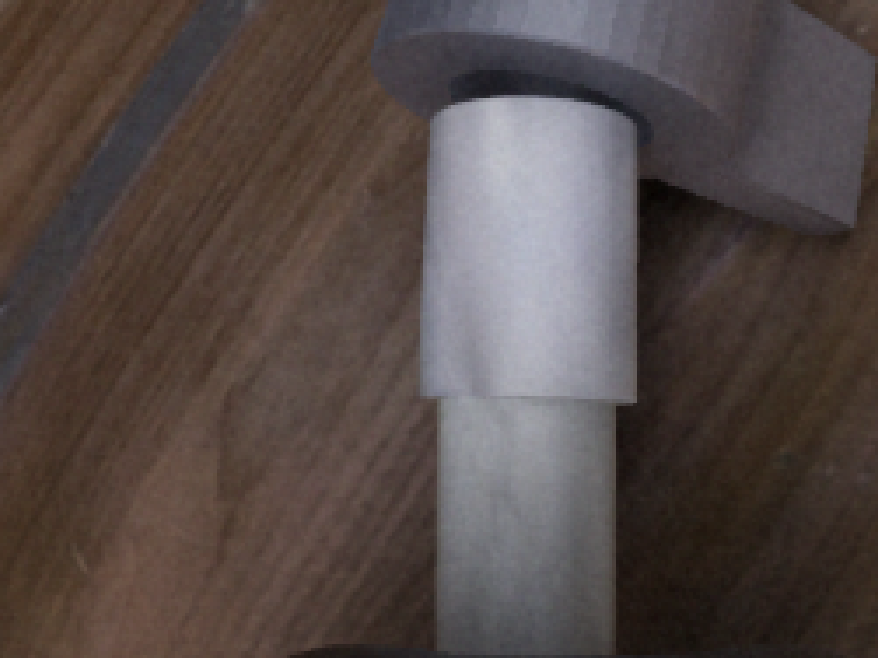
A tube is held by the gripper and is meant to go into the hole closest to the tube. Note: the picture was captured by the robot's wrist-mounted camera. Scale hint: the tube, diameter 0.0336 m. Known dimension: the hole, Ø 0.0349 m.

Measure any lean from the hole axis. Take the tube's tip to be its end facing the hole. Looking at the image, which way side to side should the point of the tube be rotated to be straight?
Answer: Right
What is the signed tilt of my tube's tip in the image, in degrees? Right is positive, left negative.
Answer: -11.6°
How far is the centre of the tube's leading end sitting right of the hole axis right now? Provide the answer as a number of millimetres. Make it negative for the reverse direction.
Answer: -2.1
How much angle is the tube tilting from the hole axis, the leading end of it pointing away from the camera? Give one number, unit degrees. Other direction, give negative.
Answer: -0.4
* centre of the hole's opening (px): x=550, y=114
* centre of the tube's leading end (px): x=533, y=127
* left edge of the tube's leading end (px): x=430, y=122
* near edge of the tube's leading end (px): x=541, y=95
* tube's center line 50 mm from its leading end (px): x=526, y=439
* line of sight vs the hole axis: 71.7 degrees
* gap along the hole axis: 3.5 mm
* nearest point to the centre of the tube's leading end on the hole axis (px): x=545, y=134
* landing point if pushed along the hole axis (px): x=538, y=108
